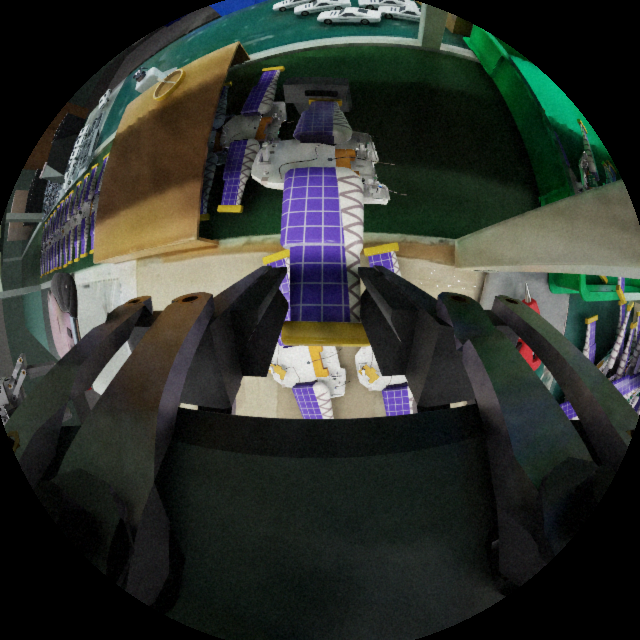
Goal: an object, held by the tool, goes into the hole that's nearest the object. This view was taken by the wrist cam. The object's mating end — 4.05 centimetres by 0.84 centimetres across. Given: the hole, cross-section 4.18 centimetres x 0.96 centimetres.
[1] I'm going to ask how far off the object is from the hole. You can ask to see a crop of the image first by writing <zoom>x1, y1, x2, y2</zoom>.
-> <zoom>280, 70, 380, 170</zoom>
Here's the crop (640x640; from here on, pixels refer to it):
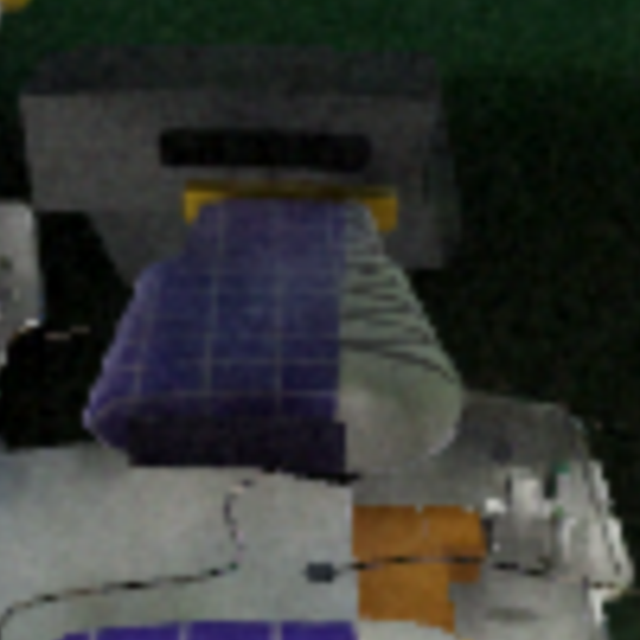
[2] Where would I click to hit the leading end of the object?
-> (289, 196)
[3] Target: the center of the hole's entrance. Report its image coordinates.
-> (263, 149)
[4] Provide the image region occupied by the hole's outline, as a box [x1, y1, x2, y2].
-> [156, 129, 371, 173]
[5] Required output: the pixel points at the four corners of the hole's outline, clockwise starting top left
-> (156, 129), (371, 135), (369, 173), (158, 167)
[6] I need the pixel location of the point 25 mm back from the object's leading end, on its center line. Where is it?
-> (290, 231)
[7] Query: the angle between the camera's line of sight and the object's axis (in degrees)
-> 17
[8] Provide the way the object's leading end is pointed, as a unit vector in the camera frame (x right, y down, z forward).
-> [0.01, -0.95, 0.31]
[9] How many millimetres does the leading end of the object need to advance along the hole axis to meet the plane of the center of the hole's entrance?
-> Can't tell exactly at this size: roughly 0 to 24 mm. A closer look would help.
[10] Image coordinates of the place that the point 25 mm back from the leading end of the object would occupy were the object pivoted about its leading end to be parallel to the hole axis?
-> (280, 246)
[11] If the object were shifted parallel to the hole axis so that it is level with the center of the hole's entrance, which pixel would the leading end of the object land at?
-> (293, 174)
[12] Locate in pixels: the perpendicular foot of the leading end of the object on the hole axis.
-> (259, 170)
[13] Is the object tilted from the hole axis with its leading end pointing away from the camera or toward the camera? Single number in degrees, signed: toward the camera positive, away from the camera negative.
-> -8
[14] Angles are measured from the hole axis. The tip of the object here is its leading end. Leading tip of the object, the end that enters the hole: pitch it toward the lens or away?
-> Toward the lens
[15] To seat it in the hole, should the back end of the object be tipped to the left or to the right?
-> left
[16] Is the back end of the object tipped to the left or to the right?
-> right
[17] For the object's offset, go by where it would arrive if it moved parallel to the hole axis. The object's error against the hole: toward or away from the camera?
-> Away
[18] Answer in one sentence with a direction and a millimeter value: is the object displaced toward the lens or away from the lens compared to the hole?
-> It is displaced 5.0 mm away from the lens.
